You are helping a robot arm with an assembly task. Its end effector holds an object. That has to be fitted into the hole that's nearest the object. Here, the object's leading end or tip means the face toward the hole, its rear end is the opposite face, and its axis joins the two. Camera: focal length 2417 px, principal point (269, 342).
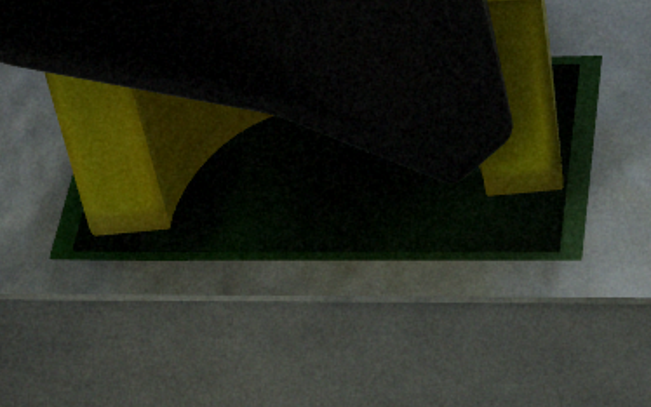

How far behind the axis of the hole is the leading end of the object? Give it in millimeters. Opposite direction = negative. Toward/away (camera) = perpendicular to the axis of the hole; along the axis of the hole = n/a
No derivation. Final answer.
+2

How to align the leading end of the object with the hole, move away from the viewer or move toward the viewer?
toward

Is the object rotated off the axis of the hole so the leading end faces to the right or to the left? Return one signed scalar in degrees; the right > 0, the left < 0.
-1.1

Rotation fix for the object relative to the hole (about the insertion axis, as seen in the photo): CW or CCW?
CW

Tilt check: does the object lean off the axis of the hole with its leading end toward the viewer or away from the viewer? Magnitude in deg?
toward, 1.0°
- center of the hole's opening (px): (328, 157)
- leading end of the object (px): (325, 132)
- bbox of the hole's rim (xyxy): [71, 63, 580, 252]
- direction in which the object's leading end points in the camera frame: [0.16, 0.65, 0.74]
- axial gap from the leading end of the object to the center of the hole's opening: 3 mm
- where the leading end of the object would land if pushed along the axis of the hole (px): (328, 146)
